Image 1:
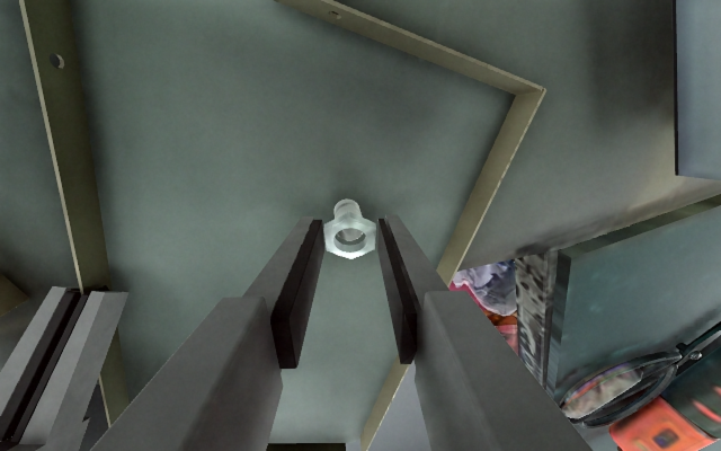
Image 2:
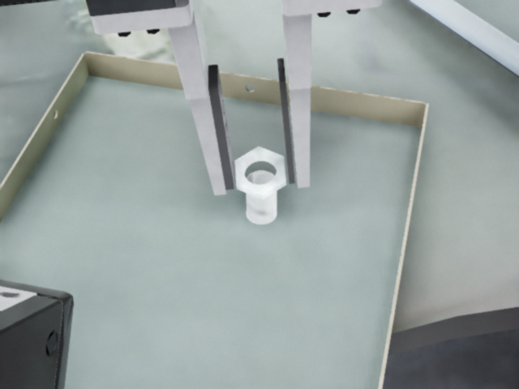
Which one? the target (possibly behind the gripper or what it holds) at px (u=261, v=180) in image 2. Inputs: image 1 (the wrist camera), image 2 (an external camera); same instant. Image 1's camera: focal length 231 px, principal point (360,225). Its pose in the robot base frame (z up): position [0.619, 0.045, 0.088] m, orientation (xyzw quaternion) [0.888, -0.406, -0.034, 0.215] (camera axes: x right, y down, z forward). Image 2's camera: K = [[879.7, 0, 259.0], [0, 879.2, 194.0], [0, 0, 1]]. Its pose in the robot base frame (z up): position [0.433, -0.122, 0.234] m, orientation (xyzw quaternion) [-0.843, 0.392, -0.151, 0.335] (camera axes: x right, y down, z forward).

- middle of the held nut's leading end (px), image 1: (350,233)
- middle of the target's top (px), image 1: (349,228)
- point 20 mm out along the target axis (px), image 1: (355,257)
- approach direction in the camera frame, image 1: [-0.11, -0.41, 0.91]
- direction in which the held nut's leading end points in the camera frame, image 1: [-0.04, -0.64, 0.77]
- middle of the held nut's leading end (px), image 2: (260,175)
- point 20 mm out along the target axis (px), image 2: (260,138)
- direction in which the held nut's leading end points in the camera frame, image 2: [0.07, 0.46, 0.88]
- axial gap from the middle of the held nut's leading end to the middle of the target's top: 3.2 mm
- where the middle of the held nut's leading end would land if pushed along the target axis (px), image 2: (260,181)
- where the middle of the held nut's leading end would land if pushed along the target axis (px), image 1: (349,229)

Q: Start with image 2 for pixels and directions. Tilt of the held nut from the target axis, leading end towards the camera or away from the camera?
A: away

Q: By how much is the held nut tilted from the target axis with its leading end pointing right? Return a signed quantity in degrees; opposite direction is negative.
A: 3

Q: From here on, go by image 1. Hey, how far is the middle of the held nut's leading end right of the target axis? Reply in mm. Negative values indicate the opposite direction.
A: -0.2
